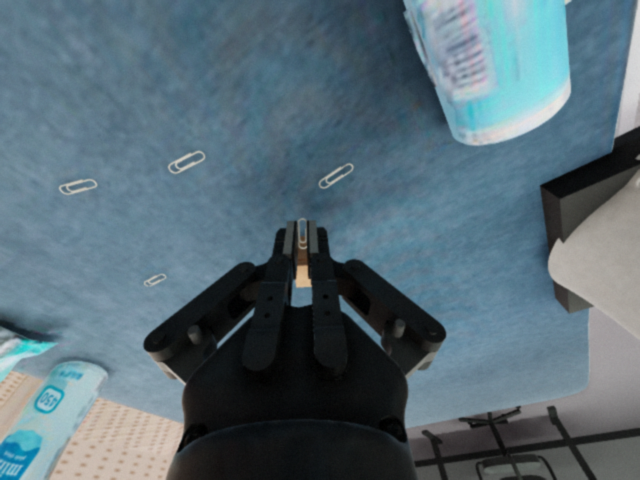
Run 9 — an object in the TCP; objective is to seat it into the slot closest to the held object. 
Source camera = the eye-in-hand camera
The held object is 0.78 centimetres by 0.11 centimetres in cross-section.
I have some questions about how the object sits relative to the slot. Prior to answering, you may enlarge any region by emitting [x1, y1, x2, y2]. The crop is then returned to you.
[240, 190, 340, 290]
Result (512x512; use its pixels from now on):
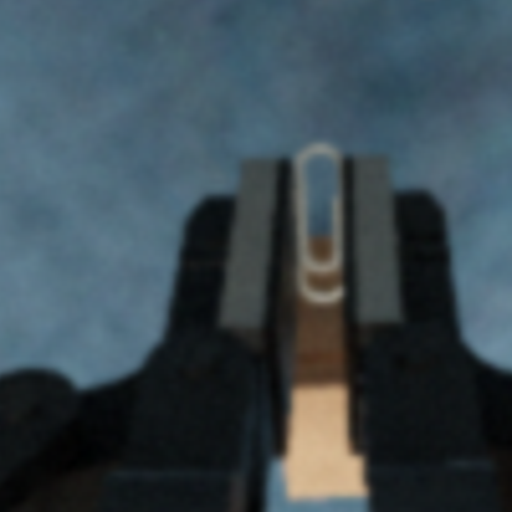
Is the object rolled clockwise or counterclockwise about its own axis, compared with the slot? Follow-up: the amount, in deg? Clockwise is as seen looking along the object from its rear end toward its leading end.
Unclear from this view: probably between 25° clockwise and 9° counterclockwise. A closer look or another angle would help.
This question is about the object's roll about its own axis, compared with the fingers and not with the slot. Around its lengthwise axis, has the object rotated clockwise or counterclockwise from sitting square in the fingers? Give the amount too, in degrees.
Unclear from this view: somewhere between 13° clockwise and 21° counterclockwise. I'd look again from closer, or from another side.
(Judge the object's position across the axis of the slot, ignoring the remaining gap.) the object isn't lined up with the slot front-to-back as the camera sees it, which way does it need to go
forward, toward the camera
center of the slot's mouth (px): (329, 358)
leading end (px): (324, 300)
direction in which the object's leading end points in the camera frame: [0.00, 0.75, 0.66]
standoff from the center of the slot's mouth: 9.6 mm
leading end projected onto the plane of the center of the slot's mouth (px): (328, 347)
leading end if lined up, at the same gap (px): (326, 311)
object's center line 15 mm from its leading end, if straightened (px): (319, 221)
